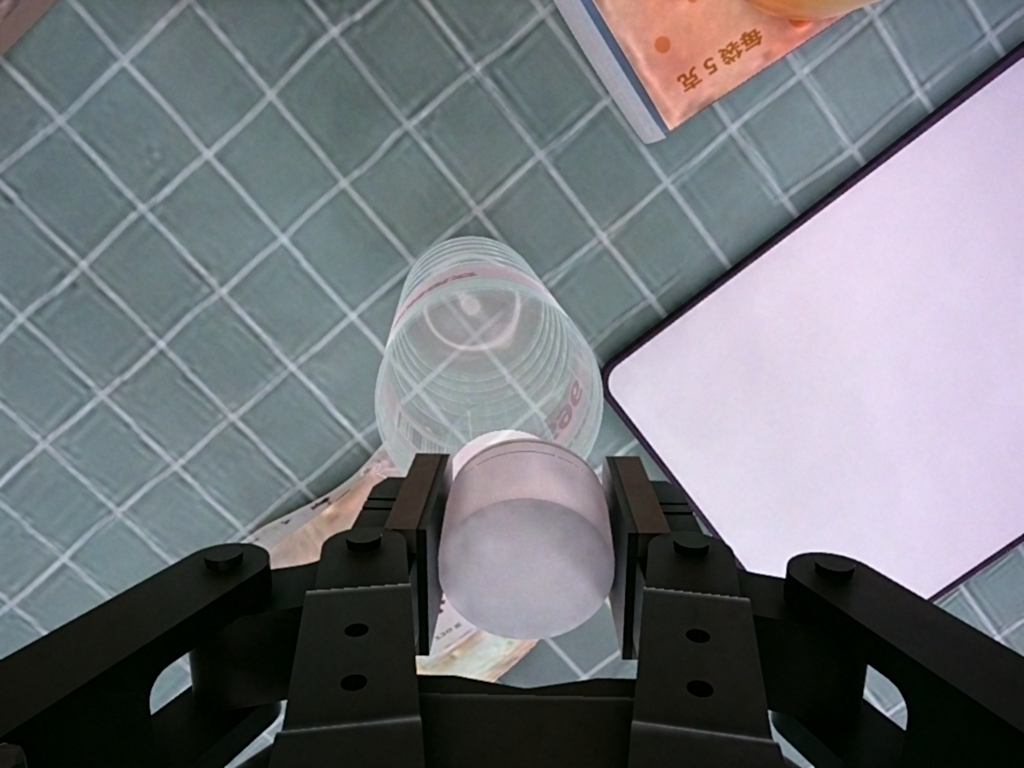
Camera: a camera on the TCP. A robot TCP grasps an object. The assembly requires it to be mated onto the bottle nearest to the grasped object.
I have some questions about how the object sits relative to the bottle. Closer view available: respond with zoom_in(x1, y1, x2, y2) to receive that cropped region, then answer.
zoom_in(370, 340, 690, 660)
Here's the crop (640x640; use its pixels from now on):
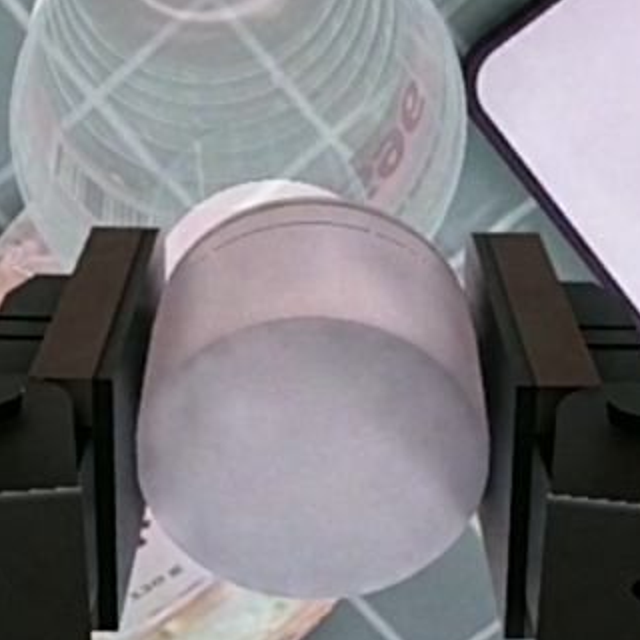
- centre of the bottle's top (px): (272, 296)
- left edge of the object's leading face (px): (160, 356)
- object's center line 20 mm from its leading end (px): (311, 460)
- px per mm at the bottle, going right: 9.4
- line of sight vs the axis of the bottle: 24°
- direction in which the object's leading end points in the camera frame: [0.02, -0.41, 0.91]
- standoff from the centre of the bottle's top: 0.013 m
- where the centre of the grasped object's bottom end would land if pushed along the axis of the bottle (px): (300, 280)

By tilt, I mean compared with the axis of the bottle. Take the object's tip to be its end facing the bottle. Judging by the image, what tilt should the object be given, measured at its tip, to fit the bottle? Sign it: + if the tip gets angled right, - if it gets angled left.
-7°

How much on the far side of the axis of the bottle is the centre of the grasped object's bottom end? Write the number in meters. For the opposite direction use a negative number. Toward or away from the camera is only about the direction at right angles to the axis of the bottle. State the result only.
-0.001

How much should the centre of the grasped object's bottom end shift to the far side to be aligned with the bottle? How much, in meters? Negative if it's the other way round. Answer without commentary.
0.001

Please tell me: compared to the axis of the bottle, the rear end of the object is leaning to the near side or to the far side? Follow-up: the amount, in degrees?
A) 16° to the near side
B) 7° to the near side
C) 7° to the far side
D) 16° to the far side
C

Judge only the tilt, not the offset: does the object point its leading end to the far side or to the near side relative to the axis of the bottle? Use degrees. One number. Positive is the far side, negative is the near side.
-7
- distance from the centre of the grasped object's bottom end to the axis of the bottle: 0.003 m
